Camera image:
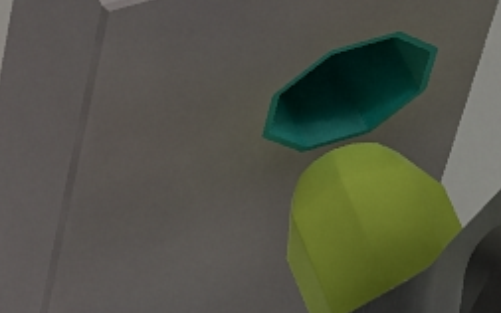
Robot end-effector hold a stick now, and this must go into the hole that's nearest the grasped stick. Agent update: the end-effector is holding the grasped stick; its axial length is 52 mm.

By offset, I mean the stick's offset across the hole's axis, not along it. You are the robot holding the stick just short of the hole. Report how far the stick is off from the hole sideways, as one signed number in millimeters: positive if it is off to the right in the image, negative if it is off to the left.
-4.9 mm

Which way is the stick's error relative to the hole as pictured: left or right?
Left

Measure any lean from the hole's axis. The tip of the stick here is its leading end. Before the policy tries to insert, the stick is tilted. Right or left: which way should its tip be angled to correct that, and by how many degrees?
Left, 3 degrees

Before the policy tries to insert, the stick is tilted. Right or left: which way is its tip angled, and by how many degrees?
Right, 3 degrees

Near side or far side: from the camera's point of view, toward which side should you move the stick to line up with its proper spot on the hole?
Near side

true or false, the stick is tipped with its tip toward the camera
false

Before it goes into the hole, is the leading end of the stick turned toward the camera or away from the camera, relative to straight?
away

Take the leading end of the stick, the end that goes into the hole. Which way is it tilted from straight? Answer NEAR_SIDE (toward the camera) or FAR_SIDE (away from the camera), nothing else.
FAR_SIDE
